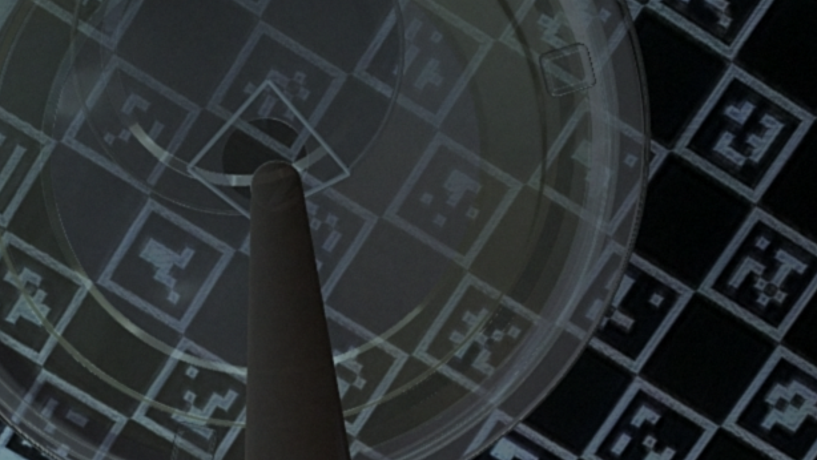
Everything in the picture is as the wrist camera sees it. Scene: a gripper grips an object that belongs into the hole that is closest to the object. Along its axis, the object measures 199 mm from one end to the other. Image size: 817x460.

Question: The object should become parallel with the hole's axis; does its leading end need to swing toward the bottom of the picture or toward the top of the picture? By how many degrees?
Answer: 4° up
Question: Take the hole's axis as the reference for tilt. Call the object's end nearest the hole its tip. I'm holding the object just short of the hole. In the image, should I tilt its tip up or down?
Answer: Up
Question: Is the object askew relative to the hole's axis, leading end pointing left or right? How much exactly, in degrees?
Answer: 1° right
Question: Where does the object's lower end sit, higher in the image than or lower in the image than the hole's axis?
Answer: Higher
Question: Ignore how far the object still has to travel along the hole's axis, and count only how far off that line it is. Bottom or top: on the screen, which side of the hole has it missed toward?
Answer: top
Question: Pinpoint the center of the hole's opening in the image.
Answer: [273, 153]
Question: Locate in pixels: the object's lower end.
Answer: [276, 186]
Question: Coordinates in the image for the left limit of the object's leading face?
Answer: [250, 186]
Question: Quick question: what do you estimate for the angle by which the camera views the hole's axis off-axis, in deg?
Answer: 10
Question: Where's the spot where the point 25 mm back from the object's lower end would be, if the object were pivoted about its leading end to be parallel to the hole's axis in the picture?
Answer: [281, 233]
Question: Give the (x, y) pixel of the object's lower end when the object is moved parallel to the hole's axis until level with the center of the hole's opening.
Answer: [271, 138]
